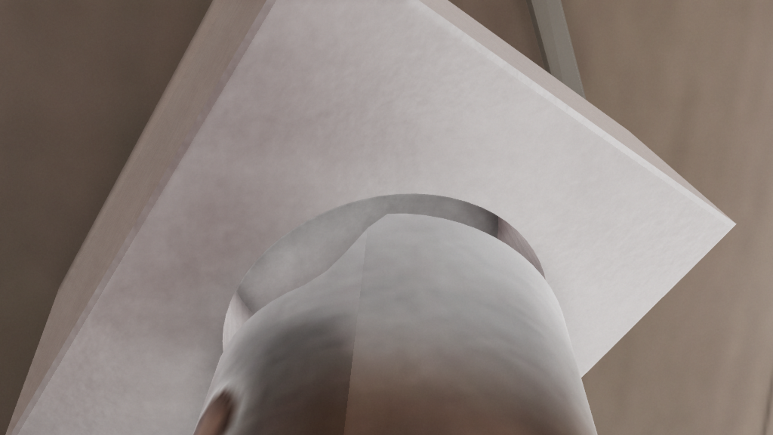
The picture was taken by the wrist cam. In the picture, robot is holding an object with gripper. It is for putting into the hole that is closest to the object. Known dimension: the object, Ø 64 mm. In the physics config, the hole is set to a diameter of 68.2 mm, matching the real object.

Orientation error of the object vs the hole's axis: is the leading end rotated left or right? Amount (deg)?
right, 12°
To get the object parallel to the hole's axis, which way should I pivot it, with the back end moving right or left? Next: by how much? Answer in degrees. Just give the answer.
right, 12°
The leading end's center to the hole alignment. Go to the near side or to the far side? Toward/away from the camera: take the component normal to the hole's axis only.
far side
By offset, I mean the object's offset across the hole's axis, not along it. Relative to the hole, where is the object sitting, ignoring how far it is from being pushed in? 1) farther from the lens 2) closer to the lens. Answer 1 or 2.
2
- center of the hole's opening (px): (391, 336)
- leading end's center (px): (398, 354)
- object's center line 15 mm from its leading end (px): (396, 414)
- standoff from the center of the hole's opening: 9 mm
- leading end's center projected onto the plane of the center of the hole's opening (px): (390, 323)
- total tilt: 13°
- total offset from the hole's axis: 3 mm
